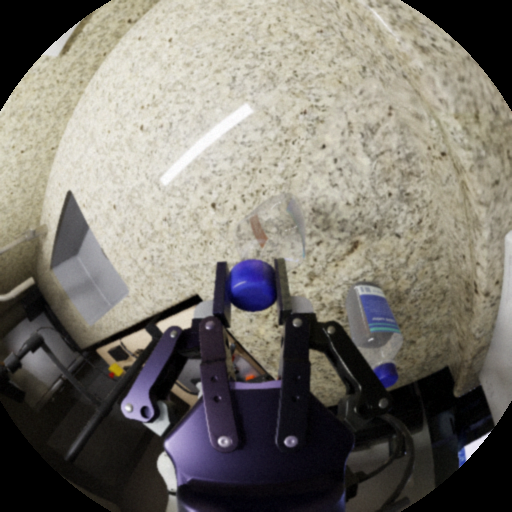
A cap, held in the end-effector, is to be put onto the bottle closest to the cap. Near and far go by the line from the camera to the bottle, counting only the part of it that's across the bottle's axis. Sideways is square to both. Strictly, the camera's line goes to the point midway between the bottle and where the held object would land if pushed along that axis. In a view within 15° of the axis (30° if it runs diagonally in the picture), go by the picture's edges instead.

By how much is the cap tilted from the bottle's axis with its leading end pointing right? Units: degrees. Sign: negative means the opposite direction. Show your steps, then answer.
Leading end at (252, 276)
10 mm back along its center line: (253, 288)
If it were straight, that would be at (248, 285)
The difference has a component of 5.1 px right
At about 1.62 px/mm, that's 5.1 / 1.62 = 3.1 mm
Its tail end leans asin(3.1 / 10) = 18° that way, so its leading end points left
Answer: -18

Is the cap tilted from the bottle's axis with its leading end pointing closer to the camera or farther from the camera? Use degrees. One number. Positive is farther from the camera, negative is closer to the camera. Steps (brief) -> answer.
Leading end at (252, 276)
10 mm back along its center line: (253, 288)
If it were straight, that would be at (248, 285)
The difference has a component of 1.6 px farther from the camera
At about 1.29 px/mm, that's 1.6 / 1.29 = 1.2 mm
Its tail end leans asin(1.2 / 10) = 7° that way, so its leading end points closer to the camera
Answer: -7

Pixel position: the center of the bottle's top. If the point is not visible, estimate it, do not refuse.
(261, 260)

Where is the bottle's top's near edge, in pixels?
(268, 244)

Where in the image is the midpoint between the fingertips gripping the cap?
(252, 268)

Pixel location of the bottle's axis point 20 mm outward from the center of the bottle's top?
(254, 273)

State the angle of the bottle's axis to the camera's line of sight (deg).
29

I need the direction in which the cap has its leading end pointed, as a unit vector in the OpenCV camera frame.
[-0.02, -0.62, 0.78]

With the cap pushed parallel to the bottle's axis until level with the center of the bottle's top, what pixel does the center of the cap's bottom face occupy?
(261, 259)

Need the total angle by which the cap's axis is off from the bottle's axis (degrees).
20
